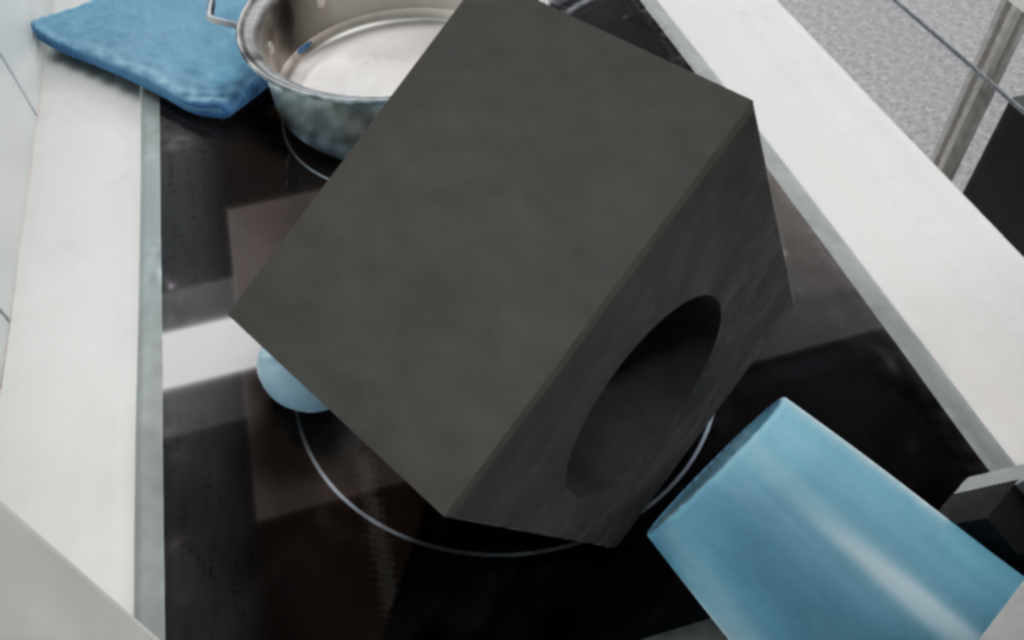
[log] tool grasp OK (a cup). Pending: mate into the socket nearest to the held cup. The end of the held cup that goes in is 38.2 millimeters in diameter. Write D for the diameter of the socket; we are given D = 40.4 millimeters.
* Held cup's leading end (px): (714,465)
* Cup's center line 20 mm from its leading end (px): (809,557)
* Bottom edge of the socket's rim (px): (576,497)
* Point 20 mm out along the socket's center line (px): (748,472)
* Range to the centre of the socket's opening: 14.0 cm
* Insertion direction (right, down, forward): [-0.71, -0.52, 0.47]
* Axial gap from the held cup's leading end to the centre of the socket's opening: 14.3 mm
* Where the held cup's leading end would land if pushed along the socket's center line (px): (644,414)
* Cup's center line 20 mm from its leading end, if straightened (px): (823,544)
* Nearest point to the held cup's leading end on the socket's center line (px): (718,450)
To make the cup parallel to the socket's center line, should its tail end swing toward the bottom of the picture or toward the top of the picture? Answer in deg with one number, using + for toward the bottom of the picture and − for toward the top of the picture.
-9
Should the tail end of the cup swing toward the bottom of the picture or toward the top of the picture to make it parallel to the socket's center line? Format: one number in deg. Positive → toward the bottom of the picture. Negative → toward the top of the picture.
-9
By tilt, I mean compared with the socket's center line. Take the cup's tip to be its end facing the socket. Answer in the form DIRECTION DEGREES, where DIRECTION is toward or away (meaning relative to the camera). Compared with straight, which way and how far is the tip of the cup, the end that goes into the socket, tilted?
toward 14
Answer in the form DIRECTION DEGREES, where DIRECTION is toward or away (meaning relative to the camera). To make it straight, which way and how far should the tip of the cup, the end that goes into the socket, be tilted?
away 14
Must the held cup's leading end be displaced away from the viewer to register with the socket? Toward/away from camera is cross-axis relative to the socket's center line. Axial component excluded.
No
